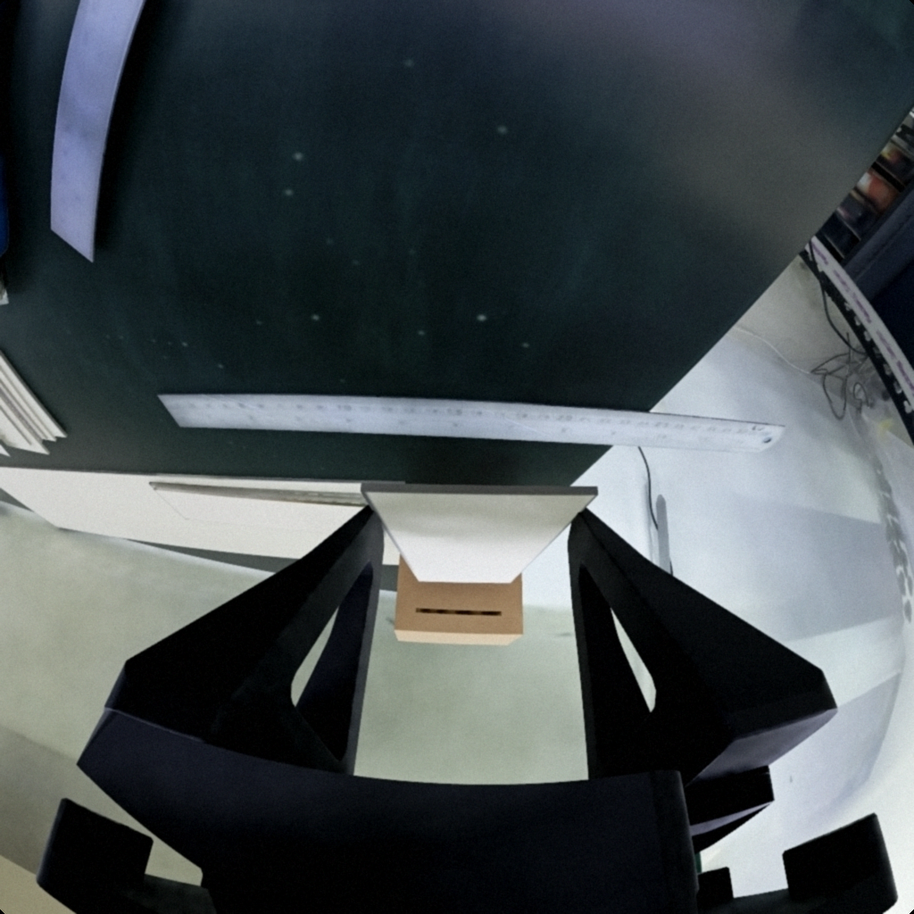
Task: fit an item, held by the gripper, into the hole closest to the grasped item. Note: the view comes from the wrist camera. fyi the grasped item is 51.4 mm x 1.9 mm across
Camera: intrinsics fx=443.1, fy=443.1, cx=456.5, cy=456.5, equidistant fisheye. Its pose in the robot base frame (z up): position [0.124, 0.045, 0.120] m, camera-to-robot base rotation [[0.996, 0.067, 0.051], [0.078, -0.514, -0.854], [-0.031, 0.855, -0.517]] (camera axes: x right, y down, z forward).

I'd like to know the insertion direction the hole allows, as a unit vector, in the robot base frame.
[0.00, -1.00, 0.00]
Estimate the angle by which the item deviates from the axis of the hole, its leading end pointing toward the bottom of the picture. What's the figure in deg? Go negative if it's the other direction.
-8
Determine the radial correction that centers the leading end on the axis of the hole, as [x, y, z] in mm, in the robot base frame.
[-0.9, 0.0, 13.5]
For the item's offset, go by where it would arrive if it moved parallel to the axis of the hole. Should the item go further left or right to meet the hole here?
left
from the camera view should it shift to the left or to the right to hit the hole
to the left
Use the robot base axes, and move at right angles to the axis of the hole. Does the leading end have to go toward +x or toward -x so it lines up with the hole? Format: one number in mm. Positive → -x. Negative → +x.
0.9
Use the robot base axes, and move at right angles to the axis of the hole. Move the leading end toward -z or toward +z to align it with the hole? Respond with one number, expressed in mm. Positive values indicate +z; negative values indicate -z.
13.5
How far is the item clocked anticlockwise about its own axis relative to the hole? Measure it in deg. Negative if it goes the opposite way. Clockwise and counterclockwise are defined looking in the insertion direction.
1
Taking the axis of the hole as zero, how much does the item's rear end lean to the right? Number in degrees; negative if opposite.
-4
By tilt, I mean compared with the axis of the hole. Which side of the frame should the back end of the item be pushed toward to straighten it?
Right
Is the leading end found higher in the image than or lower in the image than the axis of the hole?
higher
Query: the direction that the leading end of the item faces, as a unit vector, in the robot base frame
[0.07, -0.99, -0.15]
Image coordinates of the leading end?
x=464, y=580
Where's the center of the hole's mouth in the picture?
x=458, y=612
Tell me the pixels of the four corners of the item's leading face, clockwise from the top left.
x=419, y=577, x=510, y=579, x=510, y=583, x=418, y=581
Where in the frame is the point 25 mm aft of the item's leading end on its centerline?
x=465, y=575
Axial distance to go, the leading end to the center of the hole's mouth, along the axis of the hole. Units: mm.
Can't tell exactly when looking along the axis: roughly 19 to 47 mm. A side view would help.
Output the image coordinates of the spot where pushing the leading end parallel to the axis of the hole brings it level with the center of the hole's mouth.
x=460, y=591
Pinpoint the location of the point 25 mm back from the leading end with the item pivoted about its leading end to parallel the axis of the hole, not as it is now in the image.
x=469, y=568
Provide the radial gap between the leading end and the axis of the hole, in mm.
13.5
